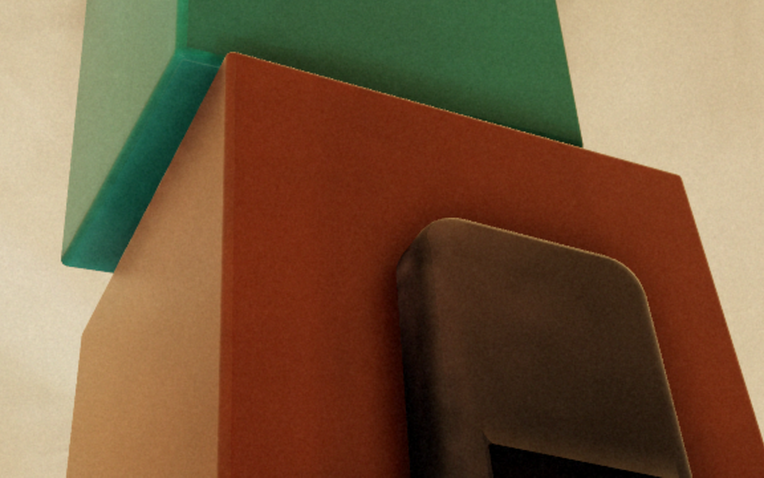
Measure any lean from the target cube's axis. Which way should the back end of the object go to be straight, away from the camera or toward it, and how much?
Away from the camera, 7 degrees.
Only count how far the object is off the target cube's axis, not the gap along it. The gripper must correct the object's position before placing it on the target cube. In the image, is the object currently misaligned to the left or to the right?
To the right
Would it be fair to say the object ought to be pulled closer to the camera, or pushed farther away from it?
pulled
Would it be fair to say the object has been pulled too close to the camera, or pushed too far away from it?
pushed
